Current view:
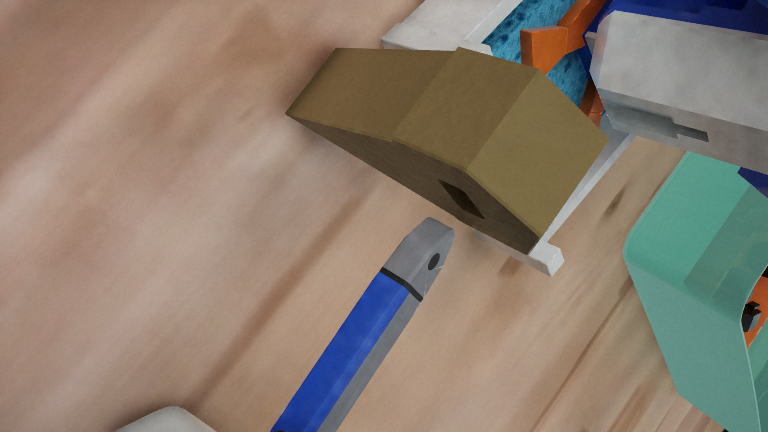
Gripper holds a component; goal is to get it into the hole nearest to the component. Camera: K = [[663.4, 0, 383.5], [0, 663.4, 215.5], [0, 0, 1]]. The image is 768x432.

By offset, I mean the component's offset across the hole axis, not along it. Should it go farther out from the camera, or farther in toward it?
Farther in toward the camera, 2 mm.

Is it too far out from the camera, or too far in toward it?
Too far out from the camera, 2 mm.

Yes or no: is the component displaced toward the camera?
No

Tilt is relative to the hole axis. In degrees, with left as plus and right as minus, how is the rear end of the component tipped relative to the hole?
-2°

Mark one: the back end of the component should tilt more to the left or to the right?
left

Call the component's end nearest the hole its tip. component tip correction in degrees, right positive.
2
